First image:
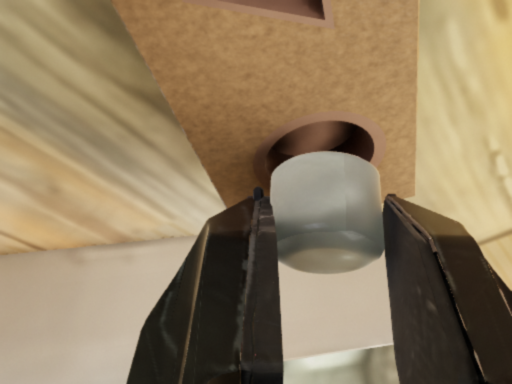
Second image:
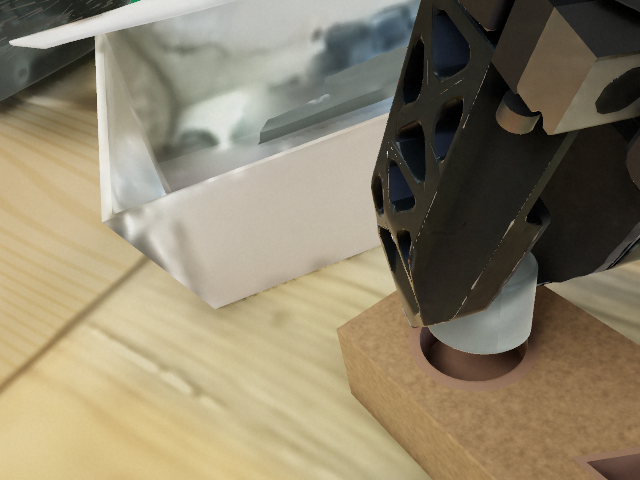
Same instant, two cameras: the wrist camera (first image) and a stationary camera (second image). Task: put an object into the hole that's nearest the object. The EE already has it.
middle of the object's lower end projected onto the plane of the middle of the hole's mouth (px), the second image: (478, 343)
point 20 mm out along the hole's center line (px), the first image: (339, 239)
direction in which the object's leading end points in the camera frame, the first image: [0.05, -0.89, 0.46]
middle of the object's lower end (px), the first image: (324, 178)
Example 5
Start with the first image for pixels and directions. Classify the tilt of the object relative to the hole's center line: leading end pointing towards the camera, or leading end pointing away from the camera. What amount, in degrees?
towards, 6°
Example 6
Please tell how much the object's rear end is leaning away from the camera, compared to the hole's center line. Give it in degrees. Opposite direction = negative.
6
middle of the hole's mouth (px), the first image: (319, 159)
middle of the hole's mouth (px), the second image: (472, 338)
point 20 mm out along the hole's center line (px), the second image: (470, 274)
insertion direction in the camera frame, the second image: [0.17, 0.76, 0.63]
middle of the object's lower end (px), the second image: (477, 323)
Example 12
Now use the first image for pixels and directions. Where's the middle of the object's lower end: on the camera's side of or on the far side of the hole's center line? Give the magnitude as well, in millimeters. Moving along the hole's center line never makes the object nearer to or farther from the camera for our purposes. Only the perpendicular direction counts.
camera's side, 2 mm
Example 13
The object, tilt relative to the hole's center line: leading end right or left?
right
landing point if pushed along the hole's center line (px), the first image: (318, 153)
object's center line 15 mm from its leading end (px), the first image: (325, 247)
